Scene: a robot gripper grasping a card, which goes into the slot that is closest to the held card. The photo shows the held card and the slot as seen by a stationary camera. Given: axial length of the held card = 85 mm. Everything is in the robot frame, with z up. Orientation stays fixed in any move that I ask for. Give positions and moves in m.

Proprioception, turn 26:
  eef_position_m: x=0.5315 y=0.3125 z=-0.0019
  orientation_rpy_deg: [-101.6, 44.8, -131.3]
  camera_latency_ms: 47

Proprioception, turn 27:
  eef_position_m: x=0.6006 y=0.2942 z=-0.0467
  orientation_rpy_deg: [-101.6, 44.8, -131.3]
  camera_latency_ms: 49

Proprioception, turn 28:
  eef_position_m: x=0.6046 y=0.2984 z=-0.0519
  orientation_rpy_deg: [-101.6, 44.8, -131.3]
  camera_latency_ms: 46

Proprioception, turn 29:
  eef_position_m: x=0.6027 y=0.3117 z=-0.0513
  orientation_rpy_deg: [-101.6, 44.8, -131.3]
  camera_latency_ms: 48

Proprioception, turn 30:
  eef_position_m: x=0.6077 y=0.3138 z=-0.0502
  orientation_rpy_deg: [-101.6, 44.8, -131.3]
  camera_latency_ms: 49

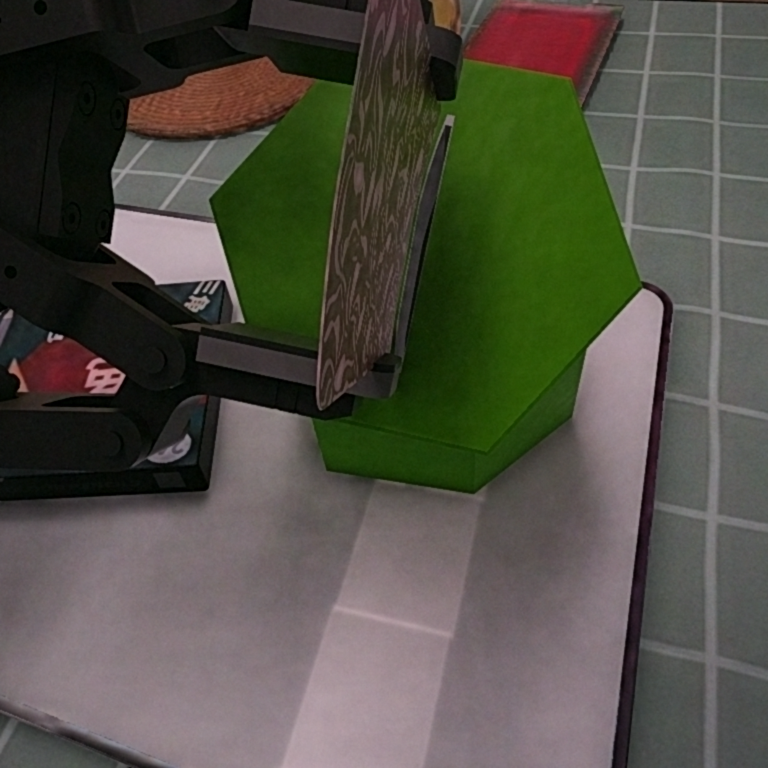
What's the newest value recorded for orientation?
[-101.6, 44.8, -131.3]

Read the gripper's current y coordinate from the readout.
0.3138

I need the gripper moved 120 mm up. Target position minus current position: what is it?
x=0.0000 y=0.0000 z=0.1200
